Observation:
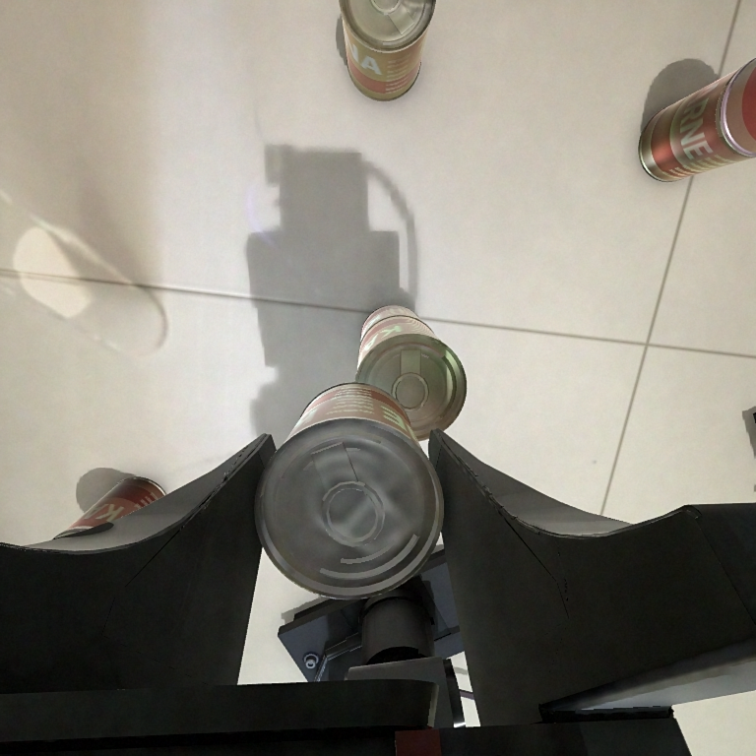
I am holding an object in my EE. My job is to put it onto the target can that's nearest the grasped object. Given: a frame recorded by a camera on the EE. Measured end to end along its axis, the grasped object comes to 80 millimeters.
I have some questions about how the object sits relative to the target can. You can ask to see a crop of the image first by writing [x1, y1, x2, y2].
[170, 240, 590, 660]
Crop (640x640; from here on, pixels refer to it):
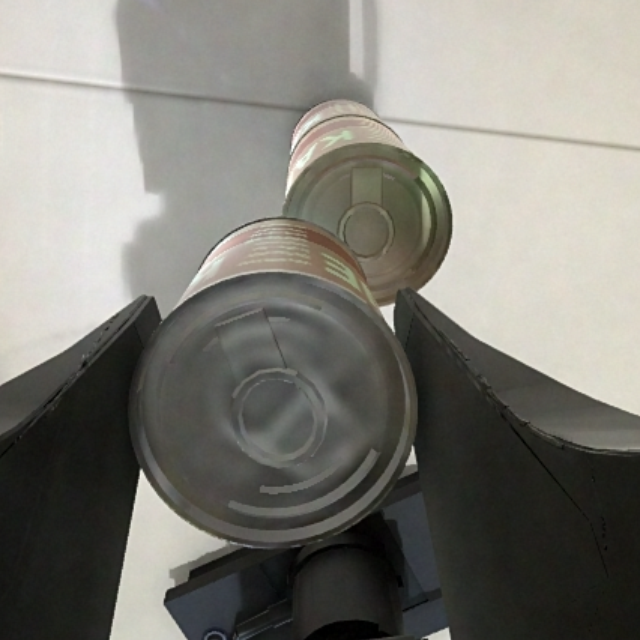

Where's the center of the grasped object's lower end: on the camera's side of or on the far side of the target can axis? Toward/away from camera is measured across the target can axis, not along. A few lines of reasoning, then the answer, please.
Leading end at (281,303), target can at (366,228)
Gap along the axis ≈ 9.8 mm
Pushed straight on, it lands at (282,291)
Its miss has a component of 55.5 px away from the camera
Scale that way ≈ 3.03 px/mm
Offset = 55.5 / 3.03 = 18.3 mm
=> Far side

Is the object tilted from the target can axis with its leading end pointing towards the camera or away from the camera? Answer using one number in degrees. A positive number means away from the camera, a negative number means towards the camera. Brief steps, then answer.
If it were straight, the object would be seen about 22° from end-on
It's seen about 15° from end-on
Its back end leans 22 - 15 = 7° towards the camera, so its leading end points away from the camera
=> 7

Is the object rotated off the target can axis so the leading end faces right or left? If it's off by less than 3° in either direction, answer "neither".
neither

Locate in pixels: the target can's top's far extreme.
(372,309)

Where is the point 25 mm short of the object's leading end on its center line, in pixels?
(279,327)

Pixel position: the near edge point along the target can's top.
(360,142)

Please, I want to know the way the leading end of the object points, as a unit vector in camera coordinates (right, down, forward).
[-0.03, -0.12, 0.99]

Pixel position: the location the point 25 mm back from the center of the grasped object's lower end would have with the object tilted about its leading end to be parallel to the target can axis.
(278,339)
